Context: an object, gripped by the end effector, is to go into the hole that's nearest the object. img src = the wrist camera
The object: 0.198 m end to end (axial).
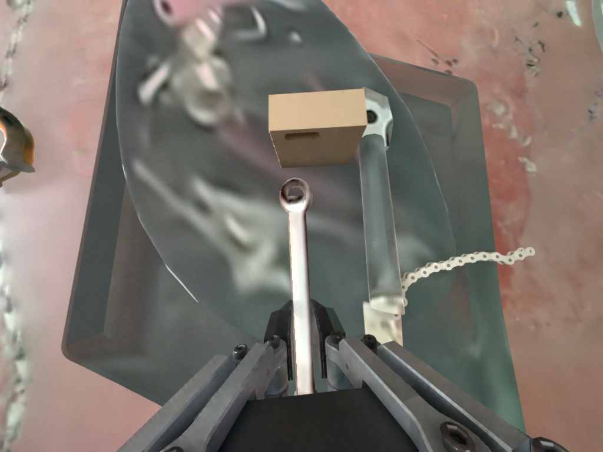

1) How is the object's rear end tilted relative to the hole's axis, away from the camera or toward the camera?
away

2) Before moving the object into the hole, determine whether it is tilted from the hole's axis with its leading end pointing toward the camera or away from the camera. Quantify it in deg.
toward, 9°

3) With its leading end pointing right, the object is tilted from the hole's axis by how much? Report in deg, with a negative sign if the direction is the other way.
-1

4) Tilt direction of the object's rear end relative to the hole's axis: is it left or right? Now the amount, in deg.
right, 1°

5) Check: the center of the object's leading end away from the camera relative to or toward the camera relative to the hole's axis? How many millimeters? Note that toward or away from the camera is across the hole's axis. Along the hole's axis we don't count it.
away, 9.4 mm

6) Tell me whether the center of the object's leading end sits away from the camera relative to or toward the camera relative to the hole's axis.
away

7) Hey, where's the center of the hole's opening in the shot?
(302, 136)

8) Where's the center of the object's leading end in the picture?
(294, 177)

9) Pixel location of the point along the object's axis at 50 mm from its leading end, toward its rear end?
(297, 240)

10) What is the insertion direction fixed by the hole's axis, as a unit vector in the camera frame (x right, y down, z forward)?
[-0.03, -0.99, 0.16]

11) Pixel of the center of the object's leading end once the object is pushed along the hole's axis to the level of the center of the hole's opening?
(293, 144)

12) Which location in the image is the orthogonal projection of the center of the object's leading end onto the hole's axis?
(303, 172)
